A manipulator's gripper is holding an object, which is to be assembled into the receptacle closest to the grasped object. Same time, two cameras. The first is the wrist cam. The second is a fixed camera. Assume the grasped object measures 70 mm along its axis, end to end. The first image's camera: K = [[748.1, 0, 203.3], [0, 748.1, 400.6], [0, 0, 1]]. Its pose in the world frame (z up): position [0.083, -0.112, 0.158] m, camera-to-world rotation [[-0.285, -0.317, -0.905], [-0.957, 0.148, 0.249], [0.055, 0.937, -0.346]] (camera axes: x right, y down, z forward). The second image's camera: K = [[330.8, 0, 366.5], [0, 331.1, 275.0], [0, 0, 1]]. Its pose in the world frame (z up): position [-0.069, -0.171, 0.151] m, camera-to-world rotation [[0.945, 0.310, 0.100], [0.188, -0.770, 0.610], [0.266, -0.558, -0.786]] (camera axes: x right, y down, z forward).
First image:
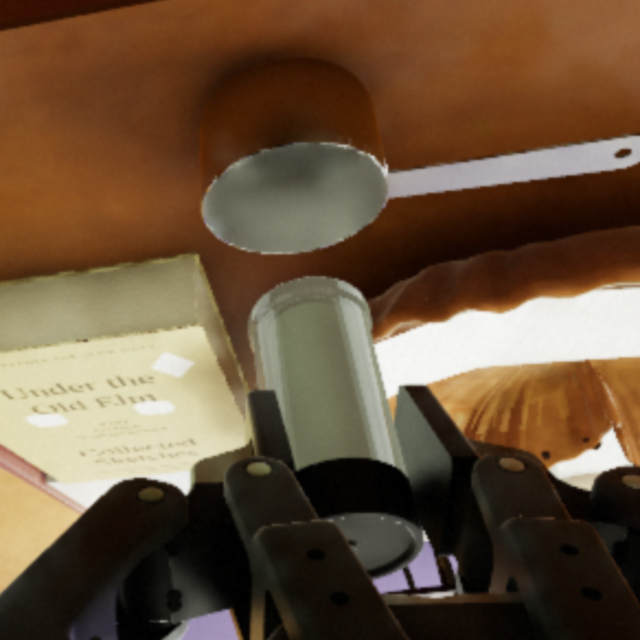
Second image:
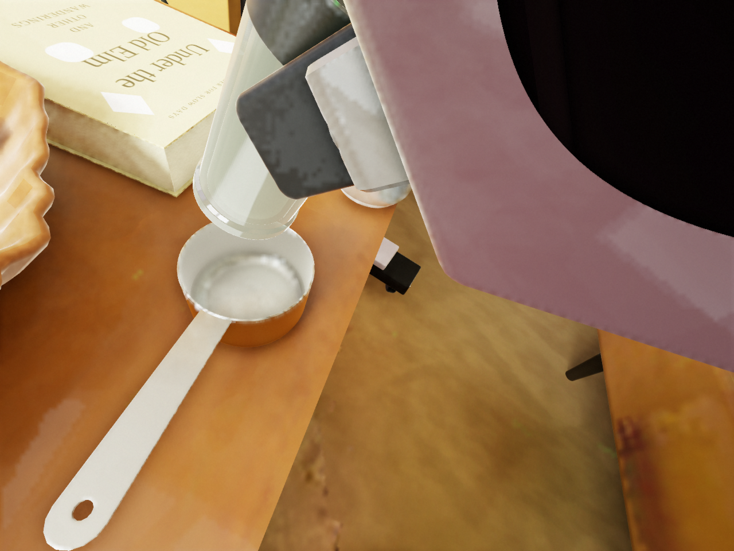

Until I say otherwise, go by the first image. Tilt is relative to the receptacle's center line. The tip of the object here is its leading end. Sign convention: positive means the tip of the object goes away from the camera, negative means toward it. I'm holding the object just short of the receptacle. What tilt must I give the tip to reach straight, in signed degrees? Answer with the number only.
-20
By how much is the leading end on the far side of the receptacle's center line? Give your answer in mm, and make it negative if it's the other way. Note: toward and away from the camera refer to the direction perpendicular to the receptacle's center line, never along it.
0.2
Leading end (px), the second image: (248, 195)
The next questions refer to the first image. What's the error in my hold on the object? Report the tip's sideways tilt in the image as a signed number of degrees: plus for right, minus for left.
-2°
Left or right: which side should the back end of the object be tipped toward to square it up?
Left
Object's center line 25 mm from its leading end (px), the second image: (273, 145)
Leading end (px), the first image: (308, 322)
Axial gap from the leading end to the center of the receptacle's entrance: 38.0 mm
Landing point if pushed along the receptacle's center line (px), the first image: (294, 204)
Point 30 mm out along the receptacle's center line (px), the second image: (249, 212)
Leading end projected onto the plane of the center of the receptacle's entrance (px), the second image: (249, 262)
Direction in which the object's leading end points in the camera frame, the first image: [-0.03, -0.76, 0.65]
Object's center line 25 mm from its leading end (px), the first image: (320, 391)
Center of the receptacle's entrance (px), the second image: (250, 263)
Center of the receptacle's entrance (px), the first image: (294, 204)
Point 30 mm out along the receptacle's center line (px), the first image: (305, 296)
